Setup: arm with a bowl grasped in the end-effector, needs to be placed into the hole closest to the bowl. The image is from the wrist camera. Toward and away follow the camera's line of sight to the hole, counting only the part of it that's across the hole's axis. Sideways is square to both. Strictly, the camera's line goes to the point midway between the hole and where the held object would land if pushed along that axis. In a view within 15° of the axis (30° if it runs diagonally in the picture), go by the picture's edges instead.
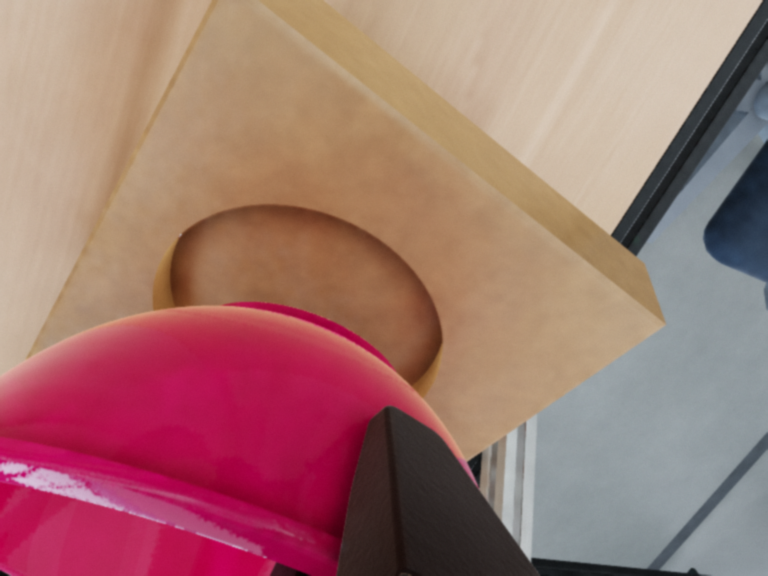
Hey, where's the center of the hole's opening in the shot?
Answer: (295, 336)
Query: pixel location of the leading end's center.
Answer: (296, 371)
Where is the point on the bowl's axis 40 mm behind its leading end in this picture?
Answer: (228, 546)
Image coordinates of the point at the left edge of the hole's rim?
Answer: (153, 282)
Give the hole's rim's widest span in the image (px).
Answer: 298 px
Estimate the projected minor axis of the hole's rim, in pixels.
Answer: 220 px
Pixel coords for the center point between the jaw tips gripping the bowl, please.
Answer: (393, 445)
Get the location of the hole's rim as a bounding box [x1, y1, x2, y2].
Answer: [153, 204, 442, 437]
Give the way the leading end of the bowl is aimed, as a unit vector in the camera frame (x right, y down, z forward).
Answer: [0.24, -0.75, 0.62]
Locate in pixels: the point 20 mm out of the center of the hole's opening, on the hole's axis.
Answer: (271, 394)
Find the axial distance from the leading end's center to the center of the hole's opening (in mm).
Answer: 10.8 mm
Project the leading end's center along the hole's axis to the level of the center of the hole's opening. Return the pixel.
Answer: (308, 341)
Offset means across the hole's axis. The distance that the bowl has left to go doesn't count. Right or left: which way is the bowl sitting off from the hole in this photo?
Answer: right
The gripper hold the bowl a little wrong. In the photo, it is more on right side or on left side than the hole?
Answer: Right side
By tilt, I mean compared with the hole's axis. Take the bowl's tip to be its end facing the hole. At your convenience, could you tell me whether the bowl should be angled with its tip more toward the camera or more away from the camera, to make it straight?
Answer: Away
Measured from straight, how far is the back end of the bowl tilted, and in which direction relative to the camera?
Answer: 16°, away from the camera
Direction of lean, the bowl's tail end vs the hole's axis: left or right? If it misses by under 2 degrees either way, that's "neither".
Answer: neither
